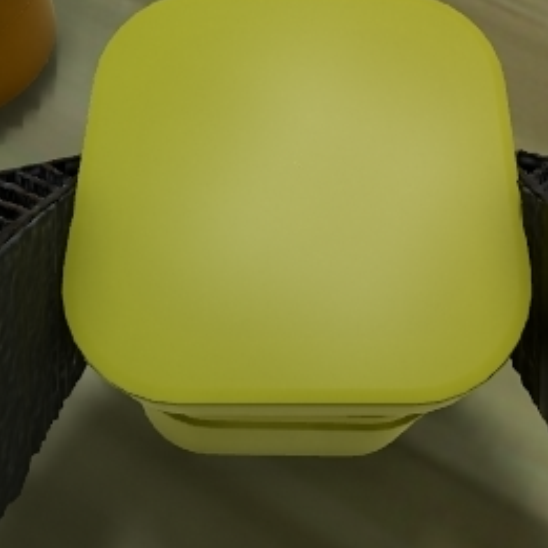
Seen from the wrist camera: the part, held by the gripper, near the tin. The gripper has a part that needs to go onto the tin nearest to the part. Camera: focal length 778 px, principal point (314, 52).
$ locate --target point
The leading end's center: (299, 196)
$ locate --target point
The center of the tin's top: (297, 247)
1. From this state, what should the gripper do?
Tilt the part's back end 5 degrees to the right and 7 degrees further from the camera, pivoting on its leading end. Shift the part 1.5 mm to the right and 4.7 mm further from the camera. Then push it straight on.

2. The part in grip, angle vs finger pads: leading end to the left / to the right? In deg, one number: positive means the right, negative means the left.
0

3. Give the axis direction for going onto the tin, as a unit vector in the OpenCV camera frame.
[-0.11, 0.59, 0.80]

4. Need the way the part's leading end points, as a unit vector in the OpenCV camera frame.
[-0.01, 0.50, 0.86]

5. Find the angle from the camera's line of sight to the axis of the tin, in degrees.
23 degrees

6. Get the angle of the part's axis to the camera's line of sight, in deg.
20 degrees

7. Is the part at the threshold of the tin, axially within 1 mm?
no

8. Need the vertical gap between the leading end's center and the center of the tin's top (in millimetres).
28.5 mm
